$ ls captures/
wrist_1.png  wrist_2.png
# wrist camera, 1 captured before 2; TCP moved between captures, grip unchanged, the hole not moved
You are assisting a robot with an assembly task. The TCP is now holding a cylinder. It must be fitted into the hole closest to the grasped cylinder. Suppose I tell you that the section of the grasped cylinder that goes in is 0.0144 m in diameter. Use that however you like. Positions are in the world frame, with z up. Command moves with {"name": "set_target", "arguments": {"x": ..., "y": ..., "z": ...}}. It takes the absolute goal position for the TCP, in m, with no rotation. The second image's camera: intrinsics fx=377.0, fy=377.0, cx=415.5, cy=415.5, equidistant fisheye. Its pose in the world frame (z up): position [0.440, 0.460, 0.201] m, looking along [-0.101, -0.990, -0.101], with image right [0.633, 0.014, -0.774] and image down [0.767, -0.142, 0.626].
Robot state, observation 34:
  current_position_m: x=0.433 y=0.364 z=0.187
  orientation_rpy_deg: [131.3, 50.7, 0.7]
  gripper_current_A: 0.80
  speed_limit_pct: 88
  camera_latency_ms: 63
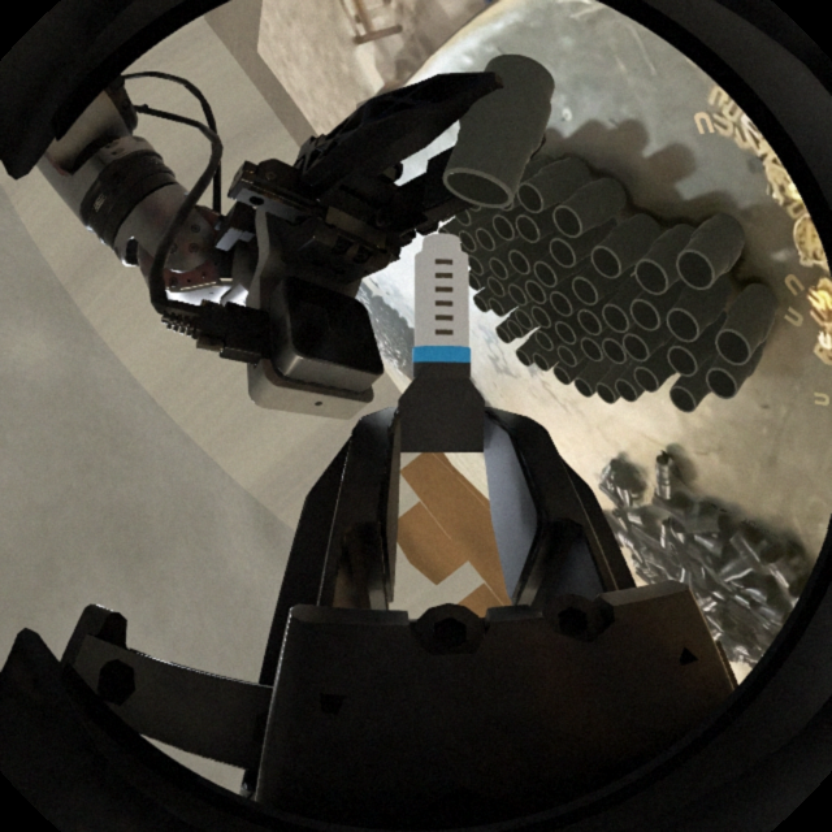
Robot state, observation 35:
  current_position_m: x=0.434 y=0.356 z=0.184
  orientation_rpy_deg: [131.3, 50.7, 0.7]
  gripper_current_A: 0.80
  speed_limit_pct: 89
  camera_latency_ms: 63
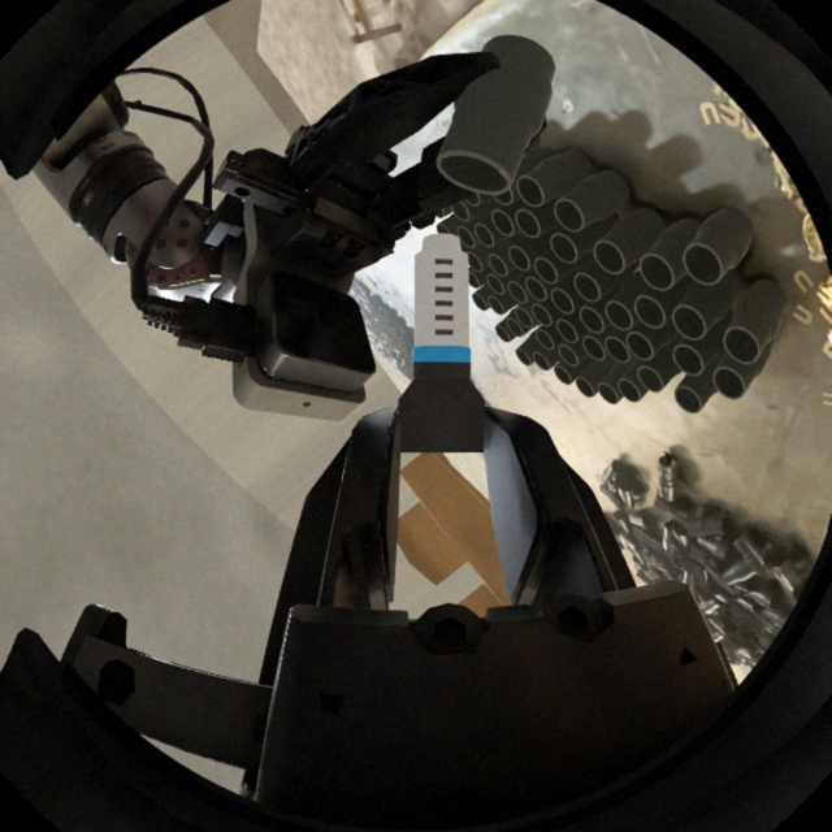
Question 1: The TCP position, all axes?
x=0.434 y=0.356 z=0.184
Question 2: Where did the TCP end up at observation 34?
x=0.433 y=0.364 z=0.187
